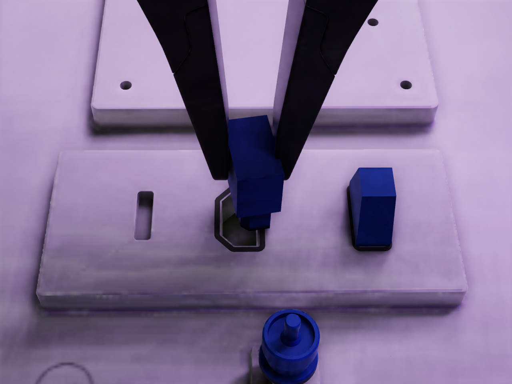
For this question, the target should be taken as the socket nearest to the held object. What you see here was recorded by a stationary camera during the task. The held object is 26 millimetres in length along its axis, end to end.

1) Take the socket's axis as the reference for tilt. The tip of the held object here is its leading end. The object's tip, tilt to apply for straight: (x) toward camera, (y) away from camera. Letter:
y
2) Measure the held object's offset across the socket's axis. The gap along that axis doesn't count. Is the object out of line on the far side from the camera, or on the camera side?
On the far side from the camera, 3.0 mm.
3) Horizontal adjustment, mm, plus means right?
-3.0 mm
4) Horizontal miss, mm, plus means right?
3.0 mm
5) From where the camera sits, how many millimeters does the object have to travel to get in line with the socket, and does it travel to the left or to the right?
3.0 mm, to the left
